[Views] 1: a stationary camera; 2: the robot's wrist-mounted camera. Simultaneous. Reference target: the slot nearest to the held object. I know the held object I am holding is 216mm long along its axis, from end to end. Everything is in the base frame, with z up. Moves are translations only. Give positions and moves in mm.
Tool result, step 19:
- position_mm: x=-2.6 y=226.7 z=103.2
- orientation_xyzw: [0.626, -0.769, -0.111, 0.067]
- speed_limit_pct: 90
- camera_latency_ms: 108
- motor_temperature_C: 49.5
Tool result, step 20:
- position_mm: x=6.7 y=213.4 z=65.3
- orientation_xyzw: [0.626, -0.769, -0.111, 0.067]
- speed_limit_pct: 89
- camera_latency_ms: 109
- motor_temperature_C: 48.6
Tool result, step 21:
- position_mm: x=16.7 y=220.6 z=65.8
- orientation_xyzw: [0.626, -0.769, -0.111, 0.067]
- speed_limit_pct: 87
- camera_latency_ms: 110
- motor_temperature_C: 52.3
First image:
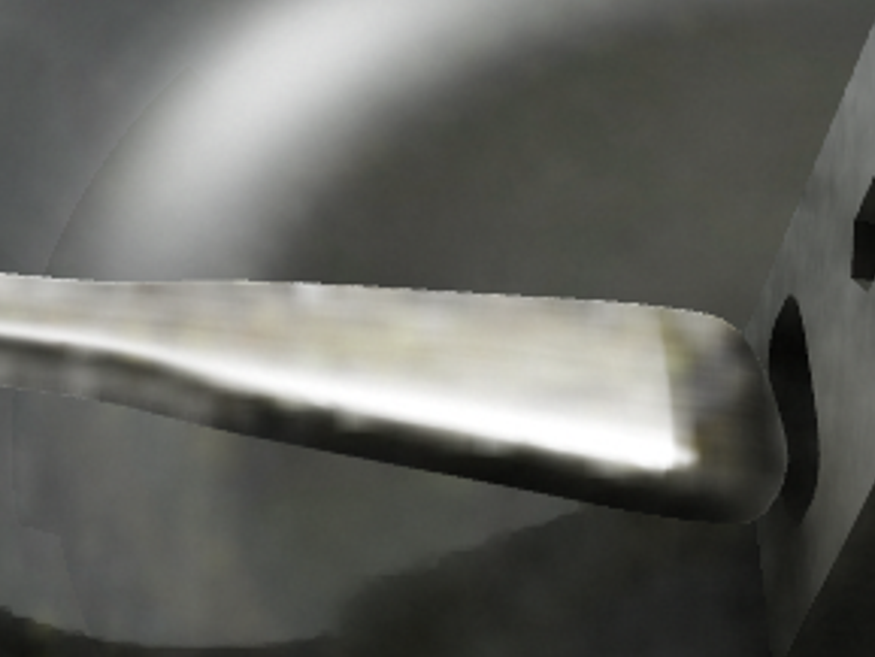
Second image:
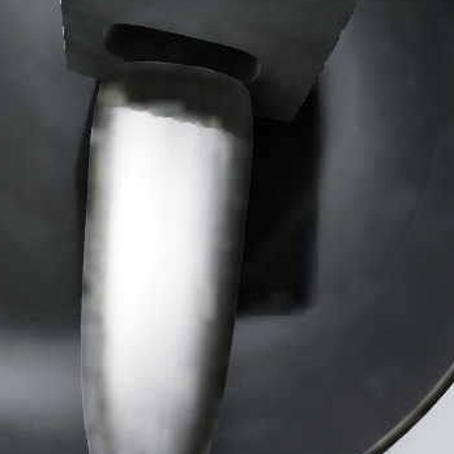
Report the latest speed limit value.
87%
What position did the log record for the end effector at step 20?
x=6.7 y=213.4 z=65.3
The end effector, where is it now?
x=16.7 y=220.6 z=65.8
